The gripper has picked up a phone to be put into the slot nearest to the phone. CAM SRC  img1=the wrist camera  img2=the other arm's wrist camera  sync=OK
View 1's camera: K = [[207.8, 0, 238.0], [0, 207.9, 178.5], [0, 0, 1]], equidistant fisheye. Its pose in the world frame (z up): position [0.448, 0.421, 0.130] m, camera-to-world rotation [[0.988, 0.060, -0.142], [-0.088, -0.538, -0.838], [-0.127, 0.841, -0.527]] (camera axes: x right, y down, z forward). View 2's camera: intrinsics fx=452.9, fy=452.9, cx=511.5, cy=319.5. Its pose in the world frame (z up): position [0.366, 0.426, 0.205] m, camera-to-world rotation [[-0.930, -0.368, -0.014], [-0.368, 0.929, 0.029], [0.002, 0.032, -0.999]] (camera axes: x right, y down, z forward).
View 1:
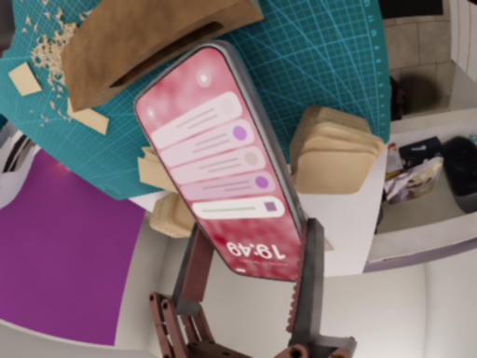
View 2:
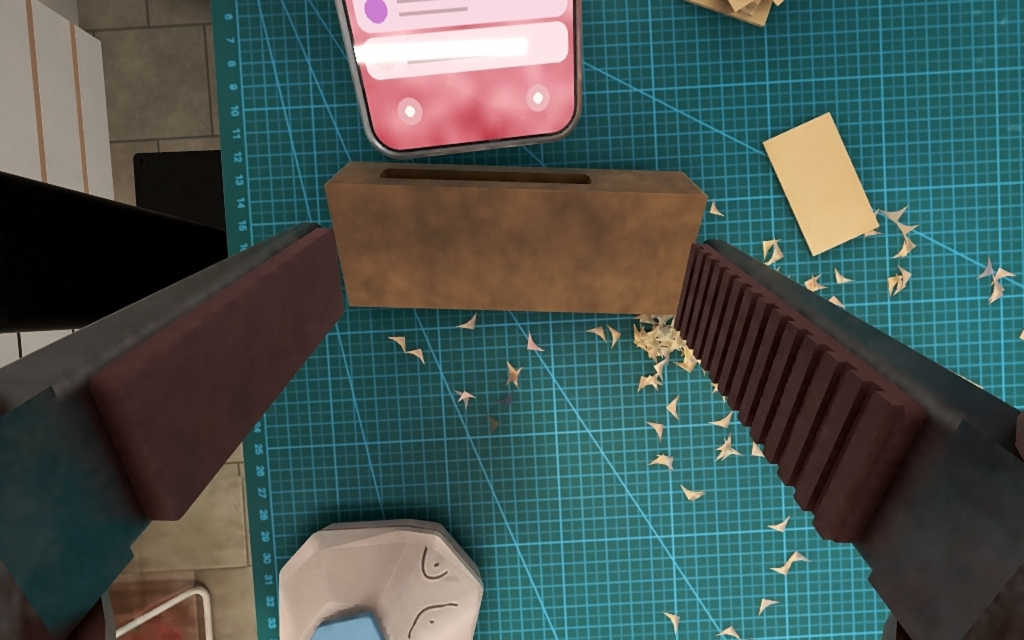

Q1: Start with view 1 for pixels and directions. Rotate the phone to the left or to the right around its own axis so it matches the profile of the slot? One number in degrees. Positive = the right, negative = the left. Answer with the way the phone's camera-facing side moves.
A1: 10
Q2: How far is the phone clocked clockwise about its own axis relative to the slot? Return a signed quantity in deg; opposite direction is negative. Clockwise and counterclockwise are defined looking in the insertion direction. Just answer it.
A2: -10
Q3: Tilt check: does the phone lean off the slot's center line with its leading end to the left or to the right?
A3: left
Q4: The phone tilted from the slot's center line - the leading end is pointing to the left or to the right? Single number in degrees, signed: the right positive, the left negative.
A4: -8
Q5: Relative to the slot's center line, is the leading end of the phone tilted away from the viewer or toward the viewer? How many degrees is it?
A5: 0°
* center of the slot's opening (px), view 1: [155, 58]
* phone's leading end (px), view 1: [167, 70]
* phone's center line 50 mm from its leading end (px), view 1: [210, 156]
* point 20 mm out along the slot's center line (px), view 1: [166, 93]
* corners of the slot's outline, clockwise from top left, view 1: [107, 88], [214, 20], [226, 26], [121, 85]
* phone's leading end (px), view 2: [478, 149]
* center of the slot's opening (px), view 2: [486, 176]
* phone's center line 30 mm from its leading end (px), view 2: [467, 51]
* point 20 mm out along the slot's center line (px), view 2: [486, 116]
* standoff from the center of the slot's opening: 8.6 mm
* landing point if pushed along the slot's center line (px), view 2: [478, 173]
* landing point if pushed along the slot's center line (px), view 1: [163, 55]
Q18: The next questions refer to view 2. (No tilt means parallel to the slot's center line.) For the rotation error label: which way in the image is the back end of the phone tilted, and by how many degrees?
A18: Left, 6°
